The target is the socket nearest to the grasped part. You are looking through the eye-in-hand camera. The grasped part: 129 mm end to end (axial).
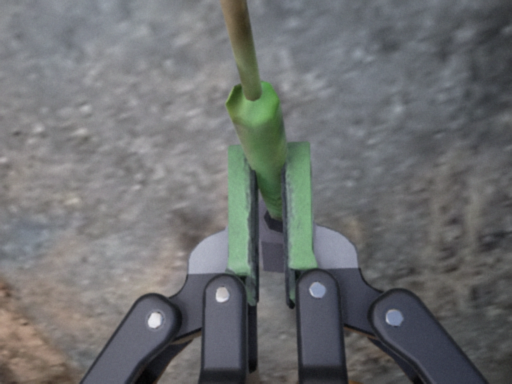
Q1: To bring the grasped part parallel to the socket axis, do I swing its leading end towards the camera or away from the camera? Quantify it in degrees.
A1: towards, 13°
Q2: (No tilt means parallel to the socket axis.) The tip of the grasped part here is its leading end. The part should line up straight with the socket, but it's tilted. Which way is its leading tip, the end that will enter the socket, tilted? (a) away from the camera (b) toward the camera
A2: a
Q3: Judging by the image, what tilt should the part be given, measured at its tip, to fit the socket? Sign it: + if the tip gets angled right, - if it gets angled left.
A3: -4°
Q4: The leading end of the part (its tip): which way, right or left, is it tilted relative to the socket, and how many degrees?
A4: Right, 4°
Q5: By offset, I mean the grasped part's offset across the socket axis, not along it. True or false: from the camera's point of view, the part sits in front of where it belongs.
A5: False
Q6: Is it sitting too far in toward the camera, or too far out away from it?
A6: Too far out away from it
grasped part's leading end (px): [281, 207]
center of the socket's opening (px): [281, 217]
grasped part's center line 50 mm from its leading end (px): [270, 166]
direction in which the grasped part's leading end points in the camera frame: [0.13, 0.30, 0.94]
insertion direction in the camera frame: [0.05, 0.50, 0.86]
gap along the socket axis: 2.5 mm
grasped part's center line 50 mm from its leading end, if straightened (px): [282, 137]
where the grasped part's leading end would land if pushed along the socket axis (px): [281, 210]
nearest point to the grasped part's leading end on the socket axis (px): [281, 214]
